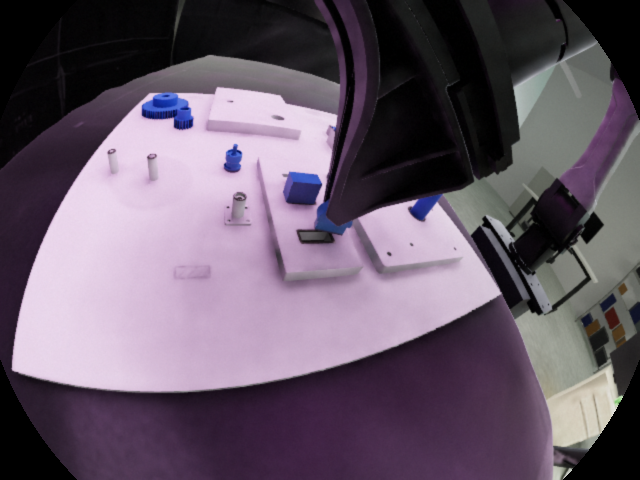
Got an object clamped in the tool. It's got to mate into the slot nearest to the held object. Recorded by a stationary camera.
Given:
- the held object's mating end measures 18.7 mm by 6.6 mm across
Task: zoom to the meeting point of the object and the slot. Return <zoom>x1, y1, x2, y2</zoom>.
<zoom>280, 180, 380, 280</zoom>
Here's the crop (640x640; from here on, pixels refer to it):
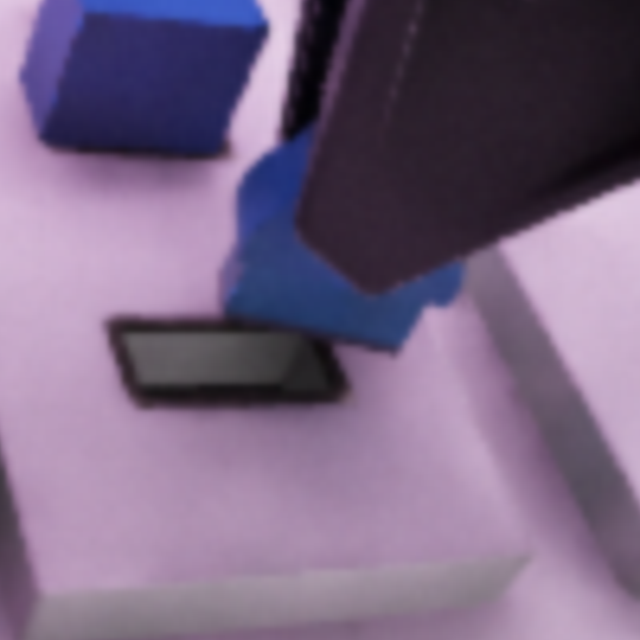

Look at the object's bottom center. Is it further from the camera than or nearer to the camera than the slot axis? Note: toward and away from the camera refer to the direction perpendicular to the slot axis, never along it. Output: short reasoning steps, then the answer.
Bottom at [308, 314], slot at [230, 360]
Gap along the axis ≈ 3.0 mm
Pushed straight in, it lands at [298, 334]
Its miss has a component of 53.3 px further from the camera
Scale that way ≈ 6.74 px/mm
Offset = 53.3 / 6.74 = 7.9 mm
=> further

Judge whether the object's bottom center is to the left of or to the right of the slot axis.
right

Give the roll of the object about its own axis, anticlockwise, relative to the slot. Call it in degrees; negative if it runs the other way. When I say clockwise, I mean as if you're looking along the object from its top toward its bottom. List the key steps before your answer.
Across its bottom, its midline runs from [219, 295] to [394, 332]
Matched to the slot, that would run from [223, 314] to [389, 314]
So it's rolled about 15° clockwise
=> -15

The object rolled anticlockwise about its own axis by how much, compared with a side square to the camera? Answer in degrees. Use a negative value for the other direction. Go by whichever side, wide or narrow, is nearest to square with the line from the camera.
23
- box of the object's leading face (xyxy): [218, 272, 398, 356]
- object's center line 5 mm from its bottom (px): [326, 279]
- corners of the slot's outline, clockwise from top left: [119, 327], [310, 327], [338, 392], [143, 396]
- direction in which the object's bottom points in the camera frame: [-0.33, 0.64, 0.69]
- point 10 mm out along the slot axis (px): [265, 288]
